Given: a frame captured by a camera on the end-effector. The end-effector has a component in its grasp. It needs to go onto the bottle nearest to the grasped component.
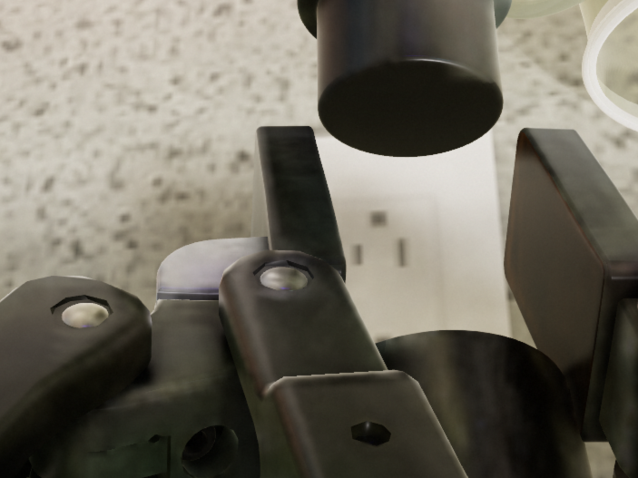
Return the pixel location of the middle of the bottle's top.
(409, 112)

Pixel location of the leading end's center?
(435, 401)

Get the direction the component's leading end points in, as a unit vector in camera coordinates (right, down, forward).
[-0.01, -0.69, 0.72]

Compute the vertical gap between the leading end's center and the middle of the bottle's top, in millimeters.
41.3 mm

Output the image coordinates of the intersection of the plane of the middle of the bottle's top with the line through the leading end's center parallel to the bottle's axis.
(417, 97)

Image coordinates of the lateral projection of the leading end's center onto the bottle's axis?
(426, 413)

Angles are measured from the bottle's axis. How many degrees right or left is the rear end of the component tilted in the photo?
4° right.

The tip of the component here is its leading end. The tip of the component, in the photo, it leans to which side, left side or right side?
left

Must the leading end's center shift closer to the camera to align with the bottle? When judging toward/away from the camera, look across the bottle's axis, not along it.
No

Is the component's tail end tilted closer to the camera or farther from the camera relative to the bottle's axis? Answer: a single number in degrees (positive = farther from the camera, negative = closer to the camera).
-11

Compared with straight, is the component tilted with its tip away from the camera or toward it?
It's tilted with its tip away from the camera.

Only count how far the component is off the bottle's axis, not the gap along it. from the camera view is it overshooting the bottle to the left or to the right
to the right

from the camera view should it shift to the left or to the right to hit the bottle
to the left
